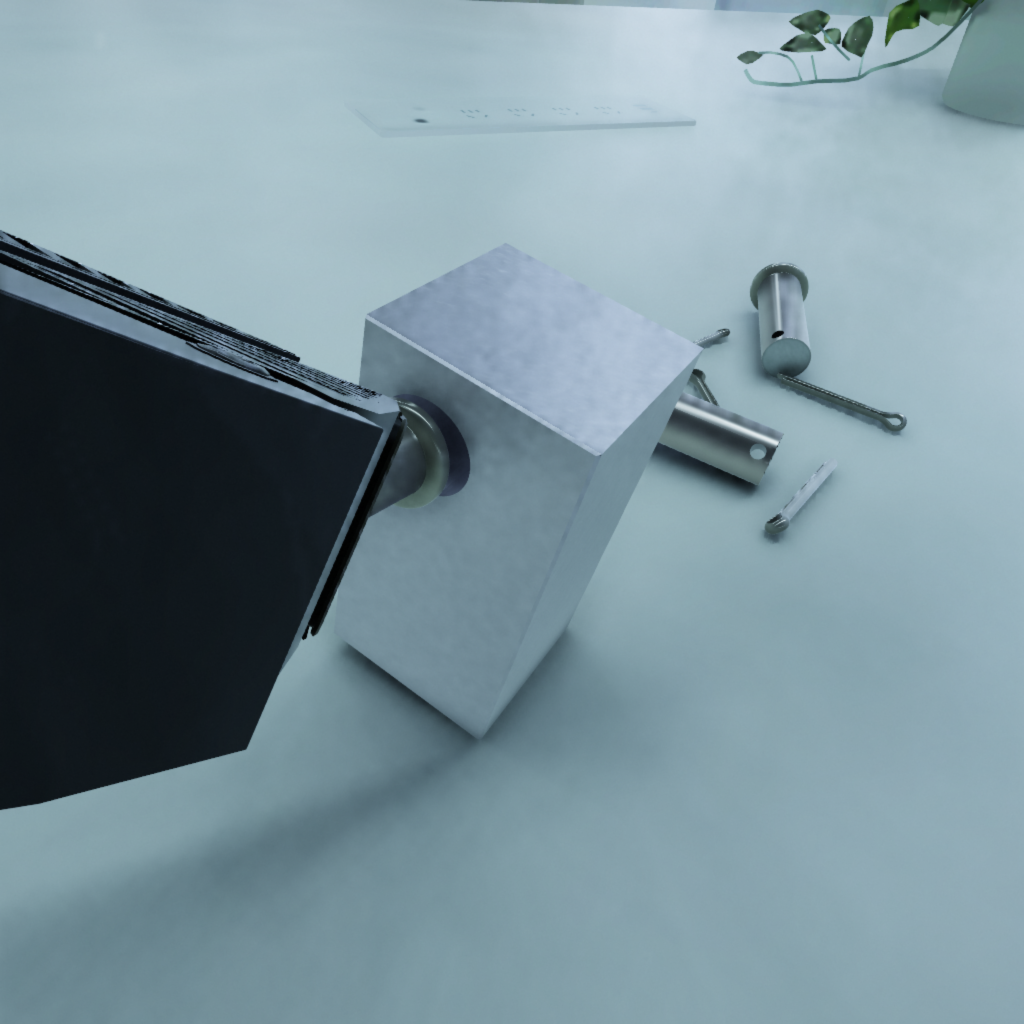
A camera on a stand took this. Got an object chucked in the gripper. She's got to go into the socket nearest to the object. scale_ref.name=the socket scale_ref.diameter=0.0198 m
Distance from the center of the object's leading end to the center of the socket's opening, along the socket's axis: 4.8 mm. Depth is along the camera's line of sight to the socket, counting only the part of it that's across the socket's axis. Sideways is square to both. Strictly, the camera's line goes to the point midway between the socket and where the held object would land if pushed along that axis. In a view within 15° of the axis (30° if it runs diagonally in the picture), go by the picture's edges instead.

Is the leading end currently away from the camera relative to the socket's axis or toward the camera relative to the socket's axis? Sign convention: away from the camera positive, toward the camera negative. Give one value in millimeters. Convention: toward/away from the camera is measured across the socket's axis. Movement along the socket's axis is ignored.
-1
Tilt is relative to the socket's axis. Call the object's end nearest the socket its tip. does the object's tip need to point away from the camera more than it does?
no
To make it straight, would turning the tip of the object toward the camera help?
Yes
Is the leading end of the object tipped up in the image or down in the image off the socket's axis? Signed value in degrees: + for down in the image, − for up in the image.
+8
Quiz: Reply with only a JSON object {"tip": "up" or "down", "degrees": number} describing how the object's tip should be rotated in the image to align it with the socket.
{"tip": "up", "degrees": 8}
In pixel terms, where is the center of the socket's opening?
[423, 446]
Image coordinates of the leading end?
[405, 451]
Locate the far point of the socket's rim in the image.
[394, 467]
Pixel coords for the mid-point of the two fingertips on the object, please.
[292, 463]
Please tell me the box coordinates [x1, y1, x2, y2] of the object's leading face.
[361, 396, 451, 504]
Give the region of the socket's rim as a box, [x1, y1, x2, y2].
[378, 394, 470, 496]
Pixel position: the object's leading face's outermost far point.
[373, 474]
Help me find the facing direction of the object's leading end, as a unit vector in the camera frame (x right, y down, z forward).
[0.52, -0.36, 0.78]
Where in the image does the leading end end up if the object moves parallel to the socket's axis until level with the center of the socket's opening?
[422, 438]
